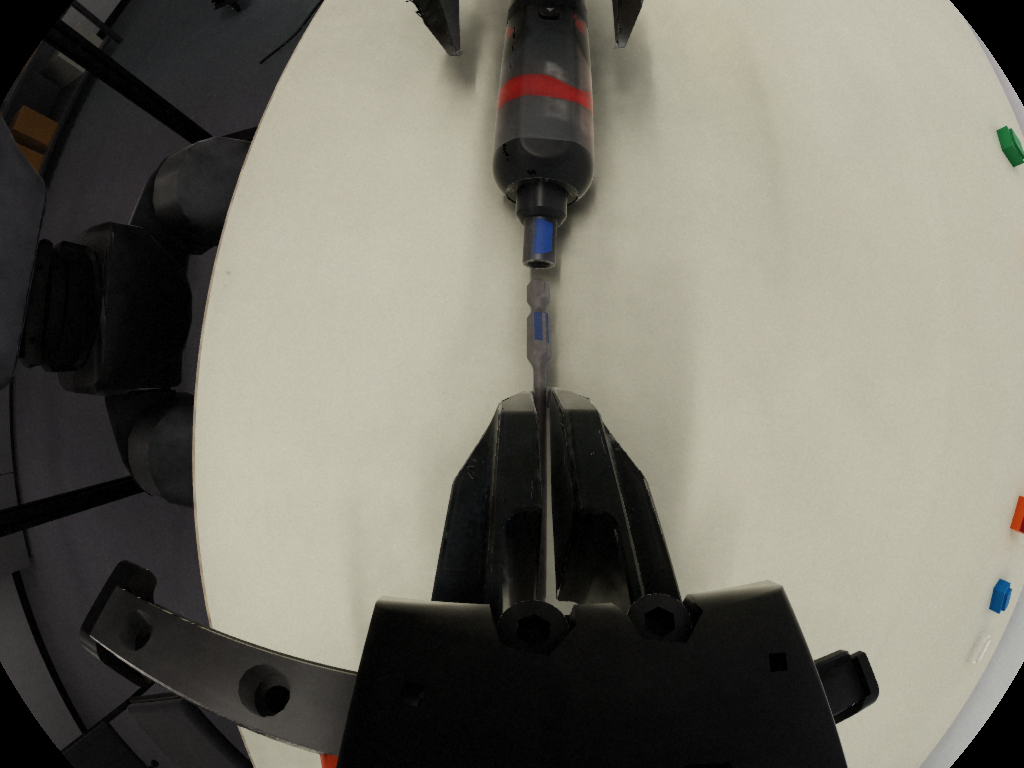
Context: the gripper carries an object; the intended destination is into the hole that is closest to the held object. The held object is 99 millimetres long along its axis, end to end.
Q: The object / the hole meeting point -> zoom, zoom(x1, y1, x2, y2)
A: zoom(480, 230, 630, 380)
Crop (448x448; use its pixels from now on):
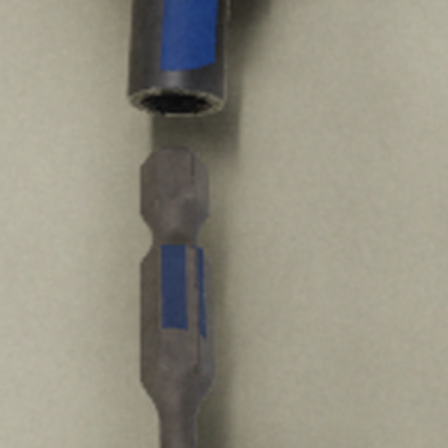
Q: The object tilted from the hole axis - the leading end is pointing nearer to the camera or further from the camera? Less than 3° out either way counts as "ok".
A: further
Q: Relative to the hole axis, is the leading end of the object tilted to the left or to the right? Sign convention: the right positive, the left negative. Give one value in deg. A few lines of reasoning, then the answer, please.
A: Leading end at x=173, y=160
20 mm back along its center line: x=176, y=330
If it were straight, that would be at x=163, y=352
The difference has a component of 11.4 px to the right
At about 10.18 px/mm, that's 11.4 / 10.18 = 1.1 mm
Its rear end leans asin(1.1 / 20) = 3° that way, so its leading end points to the left
=> -3
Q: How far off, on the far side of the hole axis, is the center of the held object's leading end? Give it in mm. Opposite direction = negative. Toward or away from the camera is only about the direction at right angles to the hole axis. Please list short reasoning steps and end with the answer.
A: Leading end at x=173, y=160, hole at x=176, y=103
Gap along the axis ≈ 6.3 mm
Pushed straight in, it lands at x=176, y=102
Its miss has a component of 1.6 px nearer to the camera
Scale that way ≈ 2.66 px/mm
Offset = 1.6 / 2.66 = 0.6 mm
=> -0.6
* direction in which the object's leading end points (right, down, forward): [0.02, -0.93, 0.37]
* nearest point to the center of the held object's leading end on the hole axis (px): x=173, y=161
